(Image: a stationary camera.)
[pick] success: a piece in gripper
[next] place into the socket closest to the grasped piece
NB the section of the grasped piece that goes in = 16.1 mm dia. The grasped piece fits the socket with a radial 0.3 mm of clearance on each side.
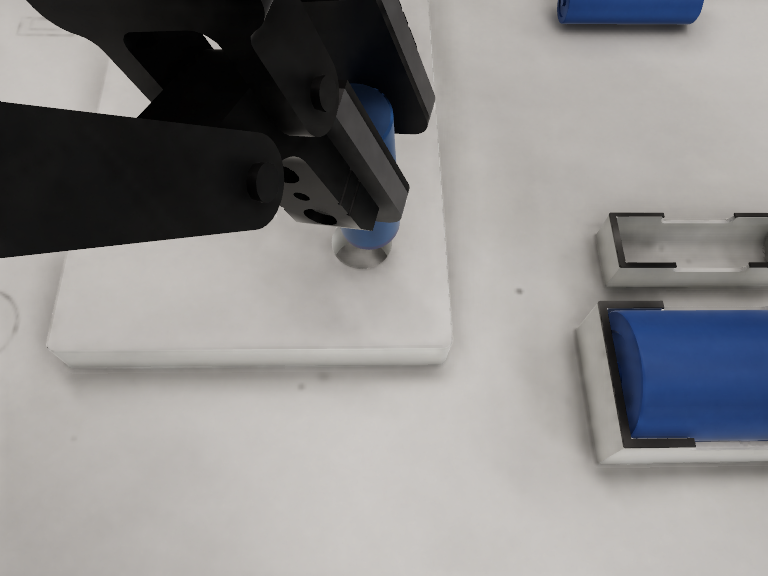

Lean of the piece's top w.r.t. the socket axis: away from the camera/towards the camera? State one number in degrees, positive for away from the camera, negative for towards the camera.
-7
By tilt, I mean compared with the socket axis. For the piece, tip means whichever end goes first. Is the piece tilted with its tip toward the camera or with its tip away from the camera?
It's tilted 7° with its tip away from the camera.
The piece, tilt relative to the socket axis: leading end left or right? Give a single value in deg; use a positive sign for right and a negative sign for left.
6
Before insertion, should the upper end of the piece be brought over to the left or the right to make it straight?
right
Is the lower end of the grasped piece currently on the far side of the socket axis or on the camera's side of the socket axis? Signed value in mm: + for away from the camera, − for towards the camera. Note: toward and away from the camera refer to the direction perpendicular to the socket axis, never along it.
-0.9
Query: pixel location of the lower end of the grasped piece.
(370, 222)
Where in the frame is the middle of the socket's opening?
(361, 242)
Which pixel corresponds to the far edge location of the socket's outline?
(362, 216)
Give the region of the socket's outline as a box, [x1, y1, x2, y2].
[331, 217, 391, 268]
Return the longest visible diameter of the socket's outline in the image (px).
60
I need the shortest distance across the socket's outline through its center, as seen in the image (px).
51
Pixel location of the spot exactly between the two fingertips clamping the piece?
(364, 142)
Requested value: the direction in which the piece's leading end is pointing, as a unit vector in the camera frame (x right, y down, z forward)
[0.06, 0.32, 0.95]
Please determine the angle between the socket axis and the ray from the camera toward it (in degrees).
30
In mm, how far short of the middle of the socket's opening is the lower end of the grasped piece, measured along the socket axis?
12.4 mm
